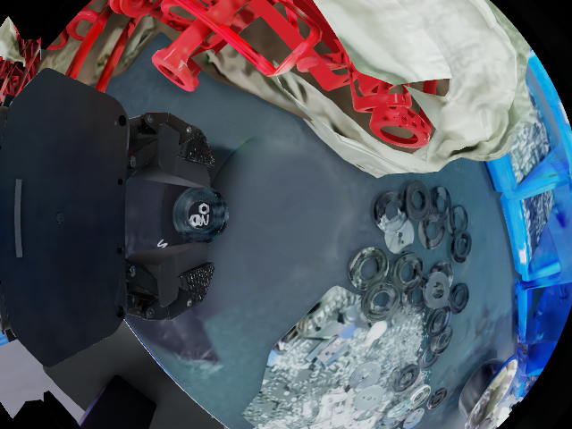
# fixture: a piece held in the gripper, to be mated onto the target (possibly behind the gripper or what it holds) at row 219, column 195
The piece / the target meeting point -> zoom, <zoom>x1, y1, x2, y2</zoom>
<zoom>150, 170, 250, 270</zoom>
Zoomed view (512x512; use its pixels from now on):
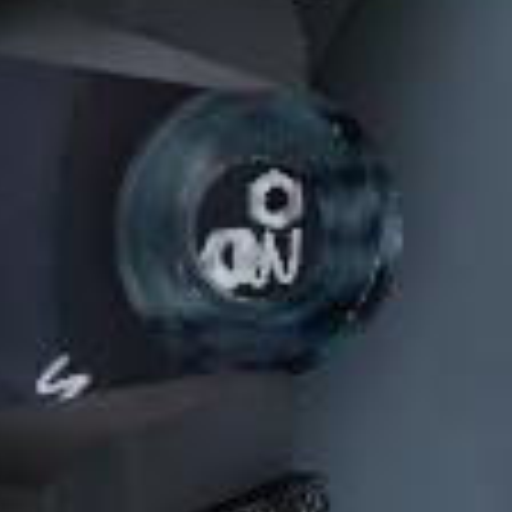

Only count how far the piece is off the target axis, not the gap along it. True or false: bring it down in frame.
True

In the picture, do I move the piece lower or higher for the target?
Move it lower in the picture.

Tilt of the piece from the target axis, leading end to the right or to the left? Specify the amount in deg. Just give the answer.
4 degrees right
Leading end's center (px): [260, 230]
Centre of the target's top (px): [230, 254]
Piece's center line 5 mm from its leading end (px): [253, 229]
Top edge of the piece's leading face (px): [263, 86]
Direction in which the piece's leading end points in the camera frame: [-0.13, 0.02, 0.99]
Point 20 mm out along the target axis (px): [206, 254]
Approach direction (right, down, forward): [-0.21, 0.02, 0.98]

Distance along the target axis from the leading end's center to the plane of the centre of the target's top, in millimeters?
Unclear from nearly end-on: probably 0 to 14 mm. A side view would help.
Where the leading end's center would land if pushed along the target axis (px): [263, 231]
